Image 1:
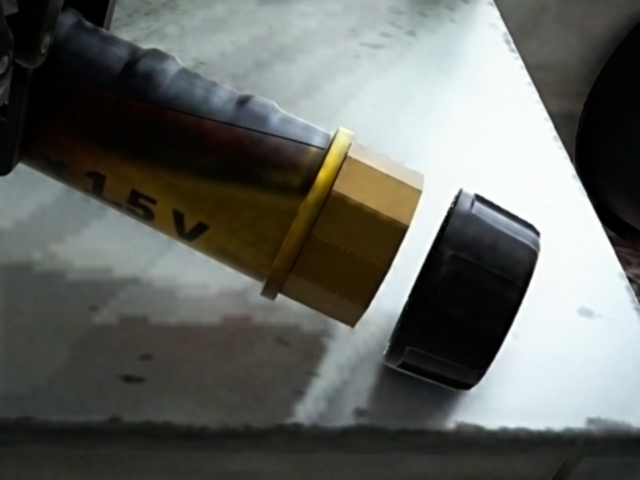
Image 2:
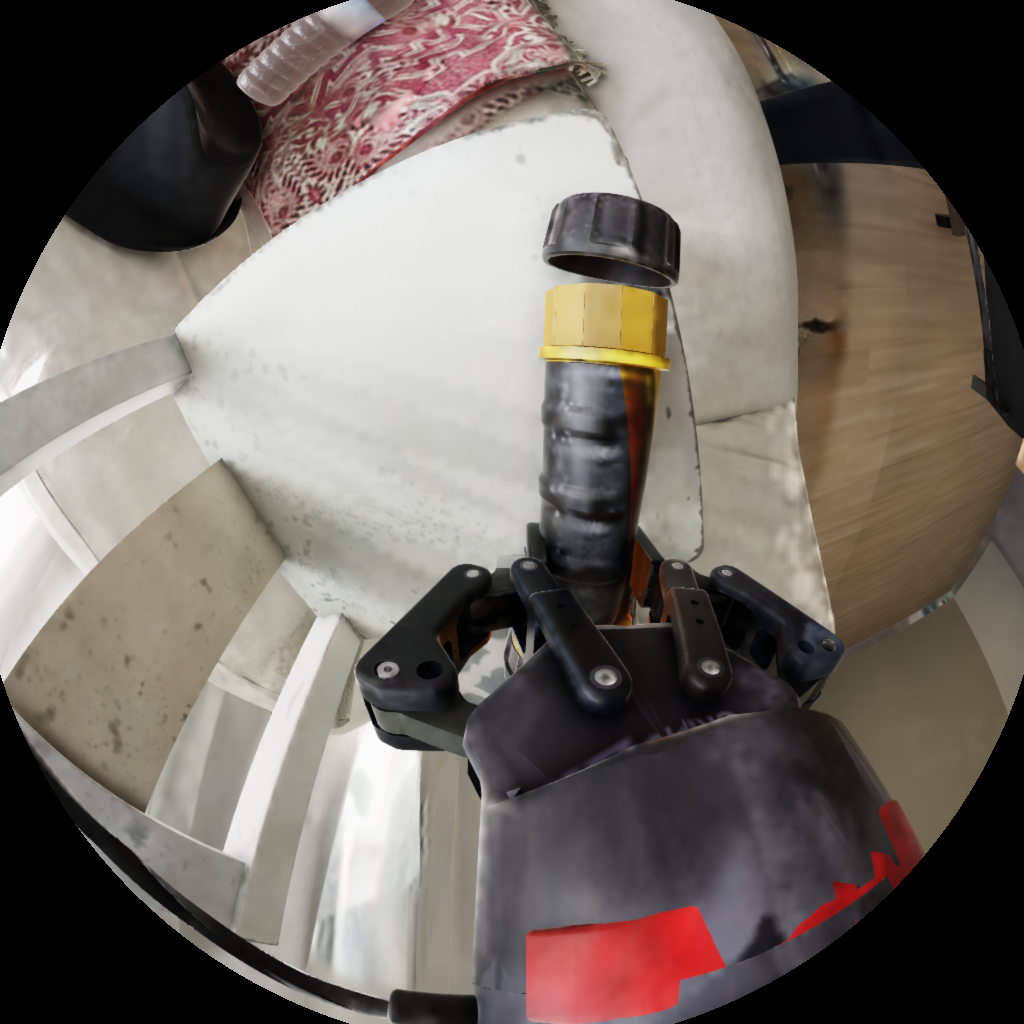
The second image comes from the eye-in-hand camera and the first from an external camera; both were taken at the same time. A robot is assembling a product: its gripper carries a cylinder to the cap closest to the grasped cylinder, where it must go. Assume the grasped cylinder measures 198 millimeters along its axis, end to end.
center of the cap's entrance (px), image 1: (420, 273)
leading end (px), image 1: (386, 252)
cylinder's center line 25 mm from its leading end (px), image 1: (302, 212)
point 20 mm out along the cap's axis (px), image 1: (353, 243)
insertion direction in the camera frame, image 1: [0.91, 0.41, -0.10]
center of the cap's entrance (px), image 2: (609, 271)
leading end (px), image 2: (607, 297)
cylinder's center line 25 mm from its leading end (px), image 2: (604, 360)
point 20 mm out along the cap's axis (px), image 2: (601, 319)
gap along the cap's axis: 1.1 cm
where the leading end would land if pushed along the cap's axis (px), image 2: (611, 270)
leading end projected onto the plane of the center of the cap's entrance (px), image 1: (422, 268)

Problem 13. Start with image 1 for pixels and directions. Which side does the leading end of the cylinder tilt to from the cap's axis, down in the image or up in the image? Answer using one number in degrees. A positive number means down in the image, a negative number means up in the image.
1

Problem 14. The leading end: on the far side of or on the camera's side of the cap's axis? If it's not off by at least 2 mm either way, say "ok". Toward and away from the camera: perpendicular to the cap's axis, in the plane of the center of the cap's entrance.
ok

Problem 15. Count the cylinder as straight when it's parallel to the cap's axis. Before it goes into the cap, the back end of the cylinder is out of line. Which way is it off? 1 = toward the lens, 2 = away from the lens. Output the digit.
1

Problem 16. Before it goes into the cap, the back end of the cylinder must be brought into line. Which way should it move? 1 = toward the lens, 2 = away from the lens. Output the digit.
2

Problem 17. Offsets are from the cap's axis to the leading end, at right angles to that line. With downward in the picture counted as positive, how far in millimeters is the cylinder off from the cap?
-2 mm

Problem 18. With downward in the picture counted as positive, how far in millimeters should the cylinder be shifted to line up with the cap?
+2 mm

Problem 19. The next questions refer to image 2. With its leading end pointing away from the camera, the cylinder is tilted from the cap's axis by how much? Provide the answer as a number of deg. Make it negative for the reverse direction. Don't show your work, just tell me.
5
